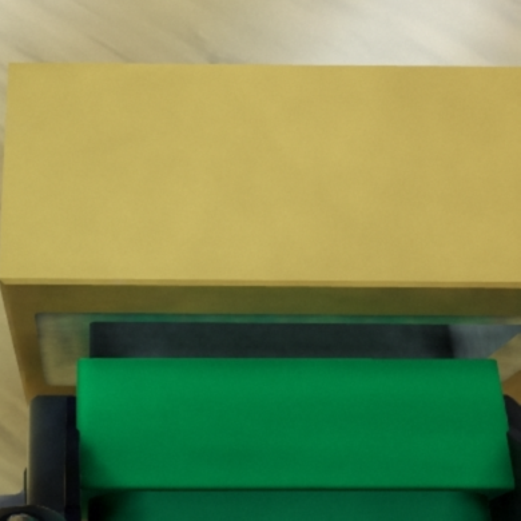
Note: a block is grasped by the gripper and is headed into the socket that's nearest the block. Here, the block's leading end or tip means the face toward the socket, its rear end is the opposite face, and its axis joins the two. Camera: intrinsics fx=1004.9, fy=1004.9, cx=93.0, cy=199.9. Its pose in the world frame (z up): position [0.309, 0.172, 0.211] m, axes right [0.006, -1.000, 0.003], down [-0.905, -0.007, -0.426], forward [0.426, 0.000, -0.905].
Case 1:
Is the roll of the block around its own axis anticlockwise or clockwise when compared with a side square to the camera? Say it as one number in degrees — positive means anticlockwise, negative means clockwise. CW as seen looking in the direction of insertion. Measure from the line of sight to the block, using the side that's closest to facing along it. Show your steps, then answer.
Across its leading end, its midline runs from (77, 385) to (463, 386)
Square to the camera, that would run from (80, 395) to (472, 376)
So it's rolled about 11° clockwise
=> -11

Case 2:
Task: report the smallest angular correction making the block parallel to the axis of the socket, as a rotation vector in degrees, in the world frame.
[0, 0, 0]

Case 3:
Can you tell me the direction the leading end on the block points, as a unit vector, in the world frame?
[1.00, 0.01, -0.01]

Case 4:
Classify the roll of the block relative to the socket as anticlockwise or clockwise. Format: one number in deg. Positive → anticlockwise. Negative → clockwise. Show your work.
Across its leading end, its midline runs from (77, 385) to (463, 386)
Matched to the socket, that would run from (77, 386) to (463, 385)
So it's rolled about 0°
=> 0

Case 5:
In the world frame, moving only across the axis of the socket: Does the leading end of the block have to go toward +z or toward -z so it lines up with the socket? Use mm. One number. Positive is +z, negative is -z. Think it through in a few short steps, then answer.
Move to the right ≈ 3.4 mm, along [0.00, -0.98, 0.19]
Move away from the viewer ≈ -4.9 mm, along [0.00, -0.19, -0.98]
z: 3.4 × 0.19 + -4.9 × -0.98 = 5.4 mm
=> 5.4

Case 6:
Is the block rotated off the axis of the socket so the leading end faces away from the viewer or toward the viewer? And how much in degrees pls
0°

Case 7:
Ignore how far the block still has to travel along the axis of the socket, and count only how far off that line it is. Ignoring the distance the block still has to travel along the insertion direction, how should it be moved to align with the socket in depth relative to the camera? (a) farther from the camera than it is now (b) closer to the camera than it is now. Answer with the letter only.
b

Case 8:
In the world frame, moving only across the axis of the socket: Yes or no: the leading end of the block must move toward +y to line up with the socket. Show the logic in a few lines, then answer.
Move to the right ≈ 3.4 mm, along [0.00, -0.98, 0.19]
Move away from the viewer ≈ -4.9 mm, along [0.00, -0.19, -0.98]
y: 3.4 × -0.98 + -4.9 × -0.19 = -2.4 mm
=> No
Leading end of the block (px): (270, 385)
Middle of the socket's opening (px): (289, 354)
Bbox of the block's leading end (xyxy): [76, 357, 498, 409]
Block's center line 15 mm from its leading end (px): (278, 479)
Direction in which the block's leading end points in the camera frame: [0.00, -0.90, 0.43]

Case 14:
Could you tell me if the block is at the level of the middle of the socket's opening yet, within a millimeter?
No
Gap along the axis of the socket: 3.6 mm
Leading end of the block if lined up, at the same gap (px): (291, 377)
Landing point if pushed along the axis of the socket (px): (269, 364)
